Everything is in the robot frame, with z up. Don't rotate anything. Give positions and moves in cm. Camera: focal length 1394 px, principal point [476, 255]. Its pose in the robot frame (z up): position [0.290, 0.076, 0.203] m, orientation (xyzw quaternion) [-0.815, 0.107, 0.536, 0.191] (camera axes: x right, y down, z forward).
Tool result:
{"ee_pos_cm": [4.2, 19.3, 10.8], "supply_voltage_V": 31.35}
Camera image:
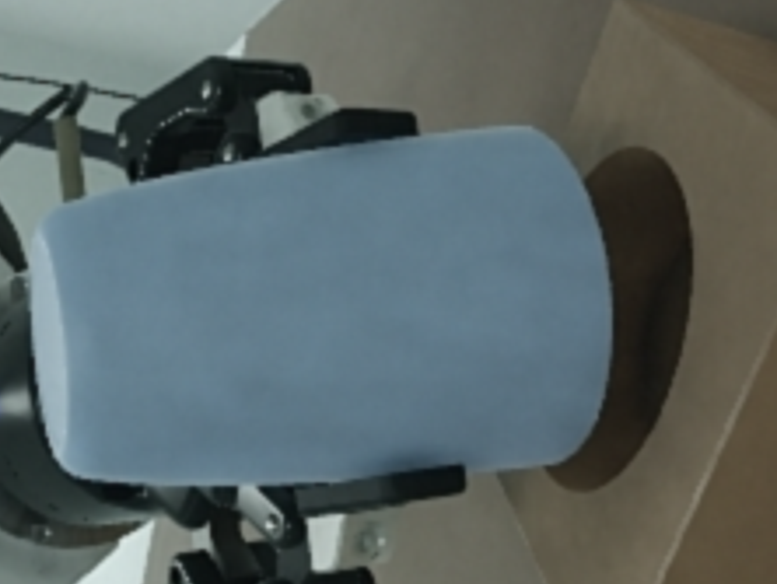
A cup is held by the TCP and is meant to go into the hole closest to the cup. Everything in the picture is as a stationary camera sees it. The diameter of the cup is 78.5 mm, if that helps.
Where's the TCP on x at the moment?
4.2 cm

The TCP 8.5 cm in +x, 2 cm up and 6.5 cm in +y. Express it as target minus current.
[8.5, 6.5, 2.0]
